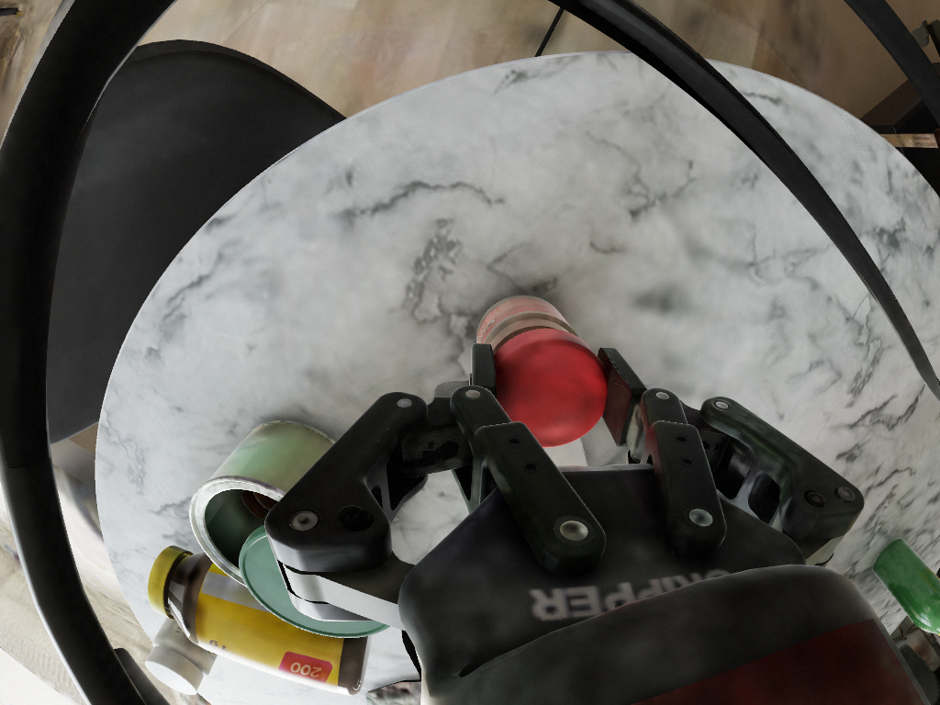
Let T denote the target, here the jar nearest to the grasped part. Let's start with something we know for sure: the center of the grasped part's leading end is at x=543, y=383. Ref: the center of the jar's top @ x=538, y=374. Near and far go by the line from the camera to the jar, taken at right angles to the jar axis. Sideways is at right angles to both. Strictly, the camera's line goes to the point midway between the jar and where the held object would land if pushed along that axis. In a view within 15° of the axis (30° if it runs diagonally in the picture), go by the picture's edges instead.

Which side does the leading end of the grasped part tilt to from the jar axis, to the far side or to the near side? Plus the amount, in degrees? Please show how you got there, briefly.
If it were straight, the grasped part would be seen about 25° from end-on
It's seen about 29° from end-on
Its rear end leans 29 - 25 = 4° to the far side, so its leading end points to the near side
=> near side, 4°
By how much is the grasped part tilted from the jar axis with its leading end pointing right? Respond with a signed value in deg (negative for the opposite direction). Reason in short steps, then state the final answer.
Leading end at x=543, y=383
10 mm back along its center line: x=548, y=395
If it were straight, that would be at x=547, y=394
The difference has a component of 0.7 px right
At about 2.82 px/mm, that's 0.7 / 2.82 = 0.2 mm
Its rear end leans asin(0.2 / 10) = 1° that way, so its leading end points left
=> -1
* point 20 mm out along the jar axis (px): x=545, y=396
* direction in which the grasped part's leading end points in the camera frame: [-0.03, -0.39, 0.92]
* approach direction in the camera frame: [0.02, -0.33, 0.94]
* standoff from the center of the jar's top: 10.5 mm
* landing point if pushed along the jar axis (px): x=540, y=372
